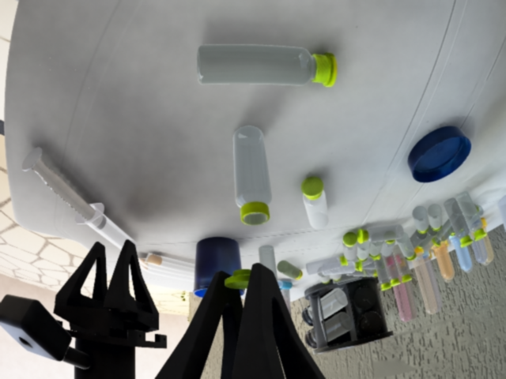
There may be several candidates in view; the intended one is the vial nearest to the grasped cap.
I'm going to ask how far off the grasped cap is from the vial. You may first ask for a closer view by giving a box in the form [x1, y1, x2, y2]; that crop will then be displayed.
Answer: [180, 170, 310, 300]
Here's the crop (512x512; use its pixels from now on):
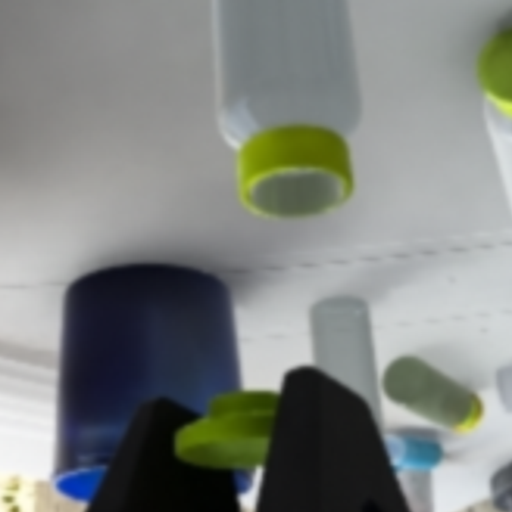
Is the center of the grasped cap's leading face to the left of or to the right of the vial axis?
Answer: left
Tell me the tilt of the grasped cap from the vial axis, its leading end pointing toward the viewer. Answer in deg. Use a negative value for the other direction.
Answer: 2
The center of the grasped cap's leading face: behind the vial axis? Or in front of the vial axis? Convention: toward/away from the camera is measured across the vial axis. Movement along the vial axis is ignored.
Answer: behind
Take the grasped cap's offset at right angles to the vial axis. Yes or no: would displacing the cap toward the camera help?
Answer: Yes
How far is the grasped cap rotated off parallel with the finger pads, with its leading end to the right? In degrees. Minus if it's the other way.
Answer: 1
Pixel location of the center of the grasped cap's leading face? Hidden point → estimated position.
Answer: (249, 400)
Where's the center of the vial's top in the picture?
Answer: (297, 194)
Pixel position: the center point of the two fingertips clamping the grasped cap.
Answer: (252, 396)
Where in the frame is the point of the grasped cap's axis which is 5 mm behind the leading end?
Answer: (252, 441)
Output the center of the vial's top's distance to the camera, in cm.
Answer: 12.7 cm
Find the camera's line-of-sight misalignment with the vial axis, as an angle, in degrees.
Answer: 62
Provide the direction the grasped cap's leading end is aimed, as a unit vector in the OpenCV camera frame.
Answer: [-0.07, -0.84, 0.54]
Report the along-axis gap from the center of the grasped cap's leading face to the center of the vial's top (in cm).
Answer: 2.5
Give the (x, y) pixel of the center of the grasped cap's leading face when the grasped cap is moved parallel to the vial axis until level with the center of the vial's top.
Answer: (237, 211)
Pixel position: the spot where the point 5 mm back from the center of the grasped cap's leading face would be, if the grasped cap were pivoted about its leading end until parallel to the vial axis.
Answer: (252, 441)
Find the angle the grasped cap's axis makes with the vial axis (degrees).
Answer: 2
